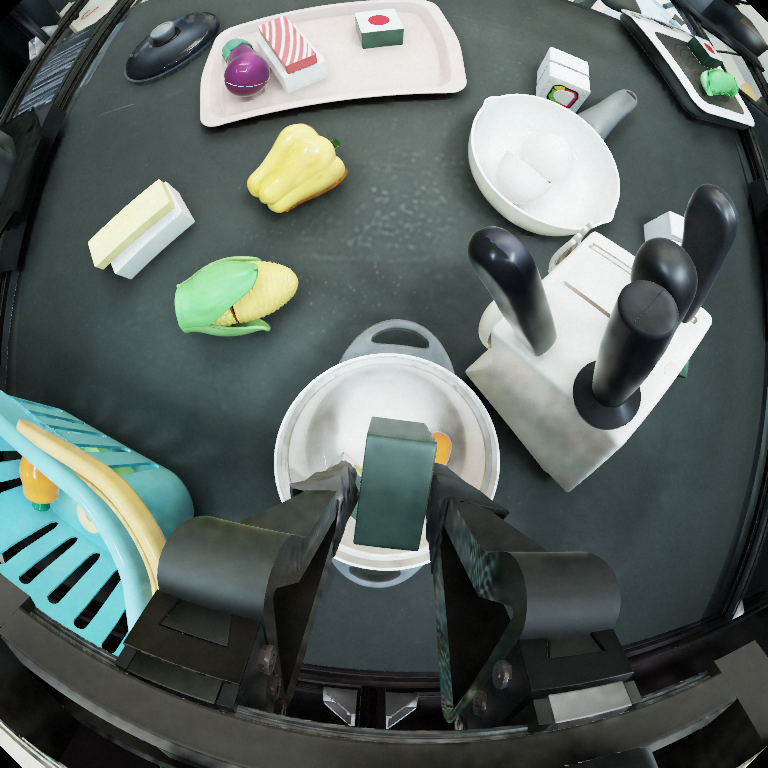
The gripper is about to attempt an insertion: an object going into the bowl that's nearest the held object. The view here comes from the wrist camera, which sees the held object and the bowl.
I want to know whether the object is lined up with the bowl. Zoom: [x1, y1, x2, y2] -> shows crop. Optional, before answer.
[140, 220, 550, 630]
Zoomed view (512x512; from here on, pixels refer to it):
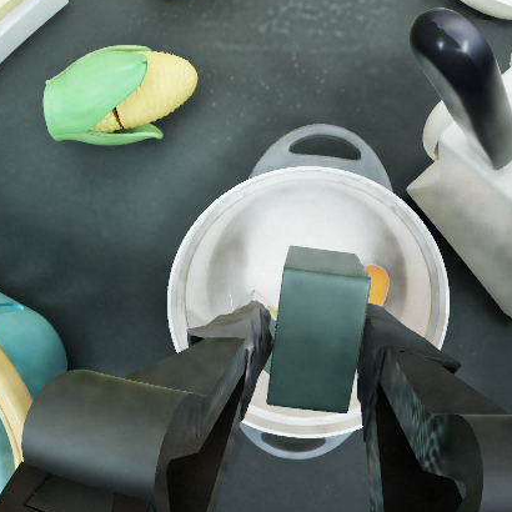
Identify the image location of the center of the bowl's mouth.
(308, 312)
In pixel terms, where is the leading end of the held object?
(314, 304)
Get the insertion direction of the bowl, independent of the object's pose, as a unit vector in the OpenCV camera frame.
[0.00, -0.03, 1.00]
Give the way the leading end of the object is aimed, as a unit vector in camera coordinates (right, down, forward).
[0.01, -0.06, 1.00]
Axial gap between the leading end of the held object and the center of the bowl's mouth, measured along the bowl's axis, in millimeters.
35 mm
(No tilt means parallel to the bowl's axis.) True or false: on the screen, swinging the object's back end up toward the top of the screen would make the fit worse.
False
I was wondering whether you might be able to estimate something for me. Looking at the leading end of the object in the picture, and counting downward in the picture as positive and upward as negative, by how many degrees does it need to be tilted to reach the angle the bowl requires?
+2°
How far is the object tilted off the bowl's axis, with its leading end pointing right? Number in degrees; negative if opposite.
1
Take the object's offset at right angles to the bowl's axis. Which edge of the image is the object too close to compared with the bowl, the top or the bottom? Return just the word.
top
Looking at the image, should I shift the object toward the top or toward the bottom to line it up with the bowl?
Shift it toward the bottom of the image.
